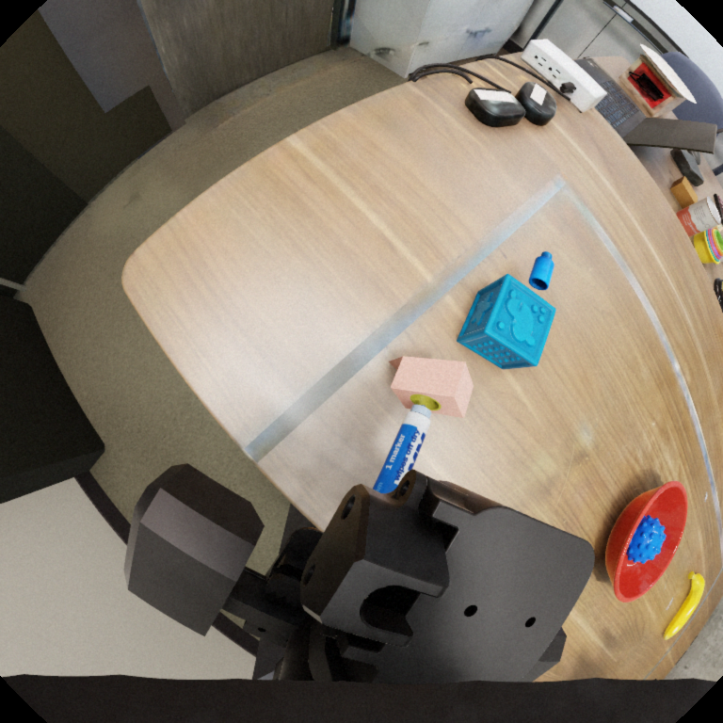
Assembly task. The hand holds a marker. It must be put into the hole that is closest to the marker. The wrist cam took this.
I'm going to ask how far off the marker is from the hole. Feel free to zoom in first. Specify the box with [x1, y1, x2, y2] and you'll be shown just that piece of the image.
[330, 350, 470, 490]
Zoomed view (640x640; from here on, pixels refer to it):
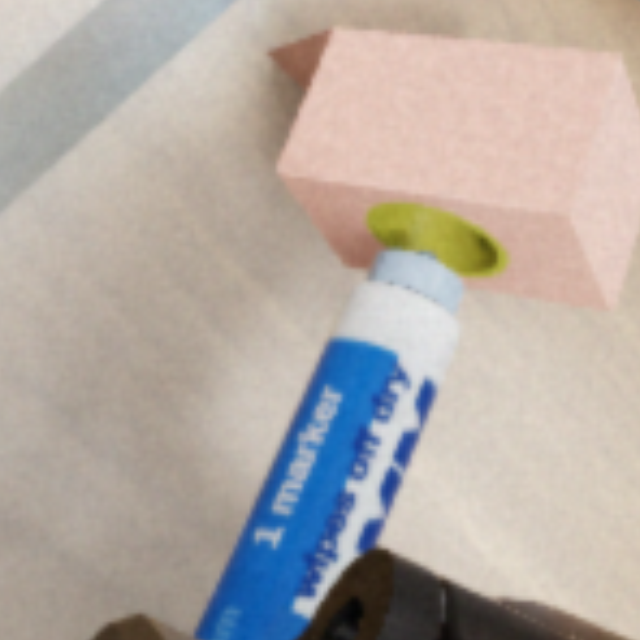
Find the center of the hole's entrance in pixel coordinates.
[436, 241]
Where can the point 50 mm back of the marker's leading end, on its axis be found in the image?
[289, 581]
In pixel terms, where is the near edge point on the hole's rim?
[445, 216]
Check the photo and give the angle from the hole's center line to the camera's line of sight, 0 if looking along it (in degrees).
67°
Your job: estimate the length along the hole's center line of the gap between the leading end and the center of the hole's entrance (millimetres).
3 mm
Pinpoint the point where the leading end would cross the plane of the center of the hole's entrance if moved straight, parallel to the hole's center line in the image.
[434, 234]
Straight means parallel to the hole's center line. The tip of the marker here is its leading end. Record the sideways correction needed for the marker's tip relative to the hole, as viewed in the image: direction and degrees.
Left, 2°
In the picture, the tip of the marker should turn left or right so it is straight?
left
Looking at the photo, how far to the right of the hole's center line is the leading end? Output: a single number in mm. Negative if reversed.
-1
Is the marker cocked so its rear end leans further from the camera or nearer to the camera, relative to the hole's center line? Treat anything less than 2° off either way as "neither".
neither
